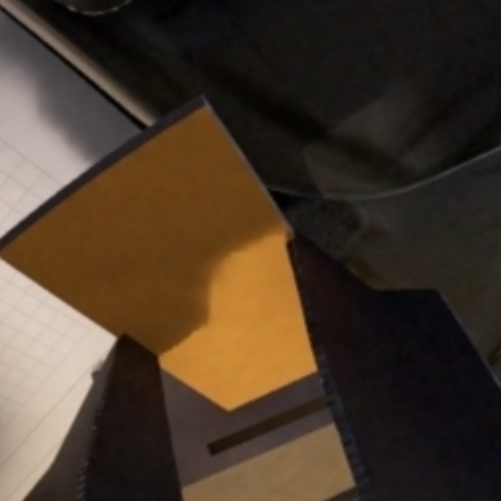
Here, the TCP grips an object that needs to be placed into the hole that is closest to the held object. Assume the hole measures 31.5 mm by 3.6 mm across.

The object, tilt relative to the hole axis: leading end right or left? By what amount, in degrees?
Right, 22.5°

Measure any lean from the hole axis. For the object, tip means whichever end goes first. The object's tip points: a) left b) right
b

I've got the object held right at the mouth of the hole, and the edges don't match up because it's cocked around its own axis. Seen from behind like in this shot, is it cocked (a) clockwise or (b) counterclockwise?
a

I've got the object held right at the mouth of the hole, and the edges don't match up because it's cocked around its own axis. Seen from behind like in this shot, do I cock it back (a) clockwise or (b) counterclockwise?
b

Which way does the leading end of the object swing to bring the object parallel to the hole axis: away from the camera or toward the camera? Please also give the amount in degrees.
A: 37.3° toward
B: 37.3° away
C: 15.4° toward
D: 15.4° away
C

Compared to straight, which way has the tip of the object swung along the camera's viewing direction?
Away from the camera

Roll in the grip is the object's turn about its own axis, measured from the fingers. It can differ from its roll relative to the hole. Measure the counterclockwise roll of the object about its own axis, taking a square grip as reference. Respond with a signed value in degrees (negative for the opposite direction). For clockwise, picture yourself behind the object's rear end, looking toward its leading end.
-1.3
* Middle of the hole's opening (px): (271, 424)
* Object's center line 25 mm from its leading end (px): (235, 316)
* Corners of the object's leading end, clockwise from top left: (228, 400), (359, 336), (364, 348), (231, 413)
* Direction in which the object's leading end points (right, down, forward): [0.38, 0.37, 0.85]
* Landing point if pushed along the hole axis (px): (296, 429)
